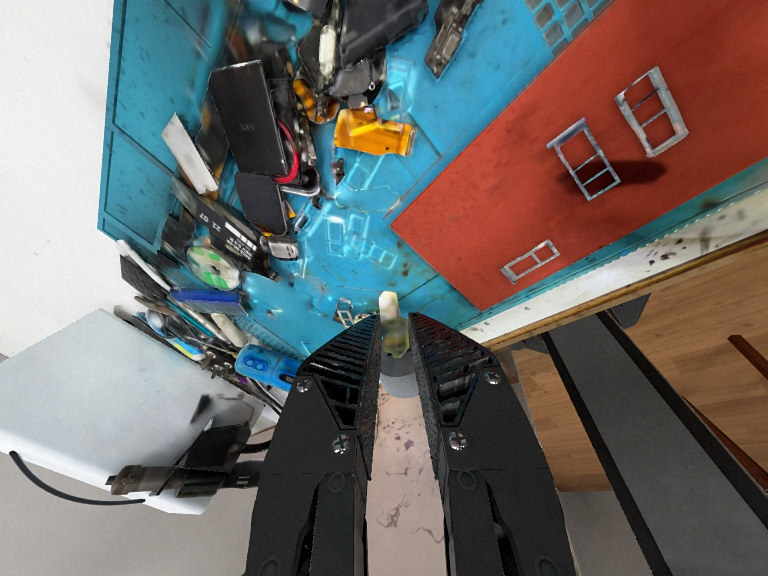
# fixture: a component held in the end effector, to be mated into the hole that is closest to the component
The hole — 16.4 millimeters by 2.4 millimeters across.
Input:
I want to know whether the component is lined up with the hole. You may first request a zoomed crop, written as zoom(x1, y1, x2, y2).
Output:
zoom(340, 250, 460, 370)
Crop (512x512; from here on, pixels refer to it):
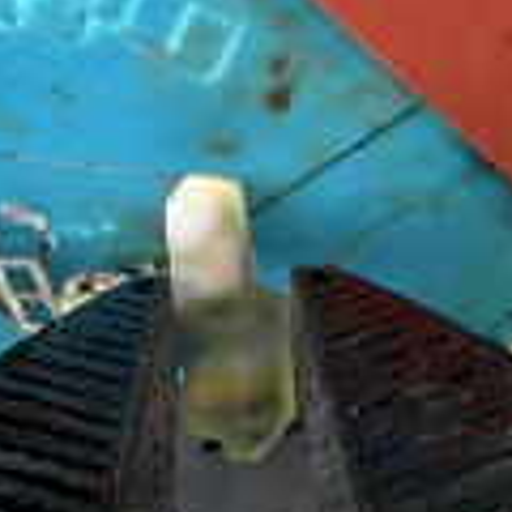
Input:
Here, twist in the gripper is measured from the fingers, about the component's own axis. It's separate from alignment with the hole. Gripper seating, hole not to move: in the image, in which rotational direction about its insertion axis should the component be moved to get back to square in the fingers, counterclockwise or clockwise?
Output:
Clockwise
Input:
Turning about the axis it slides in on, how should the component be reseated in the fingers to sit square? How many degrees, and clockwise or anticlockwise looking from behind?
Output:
4 degrees clockwise
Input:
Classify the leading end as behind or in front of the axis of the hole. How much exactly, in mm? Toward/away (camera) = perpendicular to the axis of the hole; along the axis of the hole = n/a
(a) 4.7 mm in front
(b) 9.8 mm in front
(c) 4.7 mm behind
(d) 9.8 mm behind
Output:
a
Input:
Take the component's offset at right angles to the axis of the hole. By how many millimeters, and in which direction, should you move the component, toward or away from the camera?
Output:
4.7 mm away from the camera
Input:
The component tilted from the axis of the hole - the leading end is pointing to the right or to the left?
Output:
Left
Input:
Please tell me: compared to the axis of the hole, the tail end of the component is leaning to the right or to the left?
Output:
Right
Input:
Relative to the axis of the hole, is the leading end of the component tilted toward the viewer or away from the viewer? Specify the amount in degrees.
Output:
6 degrees toward
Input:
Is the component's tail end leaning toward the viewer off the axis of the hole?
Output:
No
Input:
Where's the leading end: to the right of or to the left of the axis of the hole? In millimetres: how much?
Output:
1.5 mm left
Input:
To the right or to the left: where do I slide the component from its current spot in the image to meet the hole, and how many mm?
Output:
To the right, 1.5 mm
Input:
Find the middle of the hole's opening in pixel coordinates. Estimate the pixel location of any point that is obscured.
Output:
[253, 436]
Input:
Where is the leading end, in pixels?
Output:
[250, 459]
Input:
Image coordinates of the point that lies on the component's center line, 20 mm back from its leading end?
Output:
[224, 344]
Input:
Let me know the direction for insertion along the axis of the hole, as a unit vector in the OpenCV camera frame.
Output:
[0.26, 0.81, 0.53]
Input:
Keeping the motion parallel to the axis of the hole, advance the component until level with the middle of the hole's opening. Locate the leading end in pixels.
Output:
[252, 464]
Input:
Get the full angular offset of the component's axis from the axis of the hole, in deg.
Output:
8
